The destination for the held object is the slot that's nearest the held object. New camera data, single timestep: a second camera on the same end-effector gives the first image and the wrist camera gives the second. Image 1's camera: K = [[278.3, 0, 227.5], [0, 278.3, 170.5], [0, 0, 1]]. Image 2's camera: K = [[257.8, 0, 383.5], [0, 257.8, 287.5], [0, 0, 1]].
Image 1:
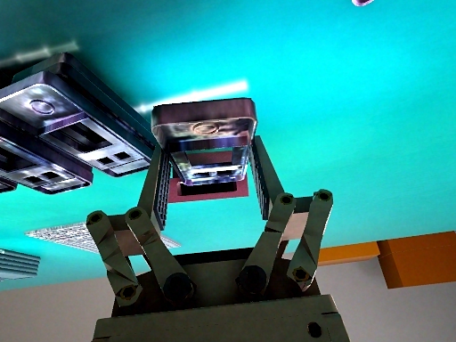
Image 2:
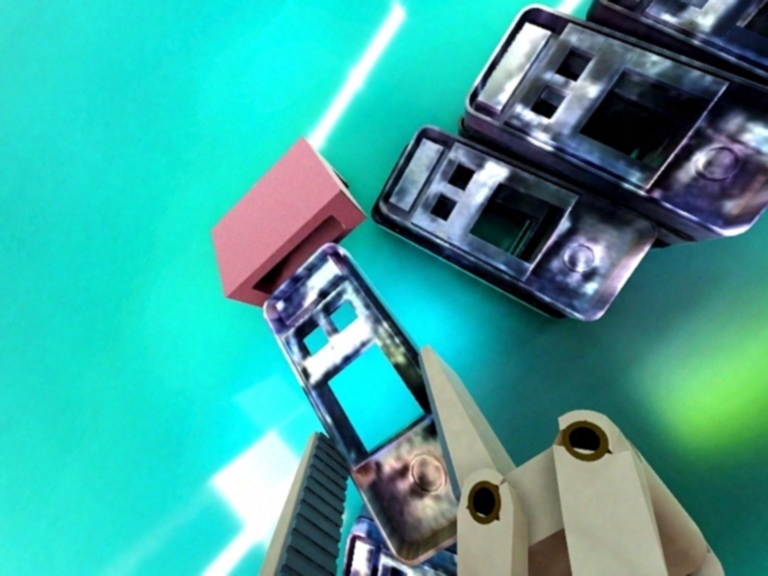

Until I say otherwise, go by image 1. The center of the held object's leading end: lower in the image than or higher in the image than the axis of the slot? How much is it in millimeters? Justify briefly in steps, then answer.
Leading end at (214, 177), slot at (207, 186)
Gap along the axis ≈ 1.9 mm
Pushed straight in, it lands at (214, 177)
Its miss has a component of 9.4 px toward the top of the picture
Scale that way ≈ 1.04 px/mm
Offset = 9.4 / 1.04 = 9.0 mm
So: Higher, 9.0 mm
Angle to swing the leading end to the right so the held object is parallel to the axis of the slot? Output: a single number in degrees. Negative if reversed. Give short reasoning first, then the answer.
Leading end at (214, 177)
50 mm back along its center line: (211, 160)
If it were straight, that would be at (214, 173)
The difference has a component of 3.4 px to the left
At about 1.29 px/mm, that's 3.4 / 1.29 = 2.6 mm
Its back end leans asin(2.6 / 50) = 3° that way, so its leading end points to the right
So: -3
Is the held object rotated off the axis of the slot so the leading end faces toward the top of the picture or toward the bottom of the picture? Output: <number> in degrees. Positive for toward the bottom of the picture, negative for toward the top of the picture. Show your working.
Leading end at (214, 177)
50 mm back along its center line: (211, 160)
If it were straight, that would be at (214, 173)
The difference has a component of 13.4 px toward the top of the picture
At about 1.28 px/mm, that's 13.4 / 1.28 = 10.5 mm
Its back end leans asin(10.5 / 50) = 12° that way, so its leading end points toward the bottom of the picture
So: 12
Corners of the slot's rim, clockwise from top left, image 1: (176, 182), (235, 177), (237, 191), (177, 196)
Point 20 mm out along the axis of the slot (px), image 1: (206, 186)
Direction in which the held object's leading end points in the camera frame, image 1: [-0.01, 0.28, 0.96]
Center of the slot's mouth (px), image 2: (298, 257)
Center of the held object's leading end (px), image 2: (301, 275)
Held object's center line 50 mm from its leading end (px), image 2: (350, 352)
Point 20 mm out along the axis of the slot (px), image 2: (311, 286)
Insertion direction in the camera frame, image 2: [-0.46, -0.73, 0.51]
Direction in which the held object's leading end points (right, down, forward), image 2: [-0.57, -0.75, 0.32]
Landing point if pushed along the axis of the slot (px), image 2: (300, 272)
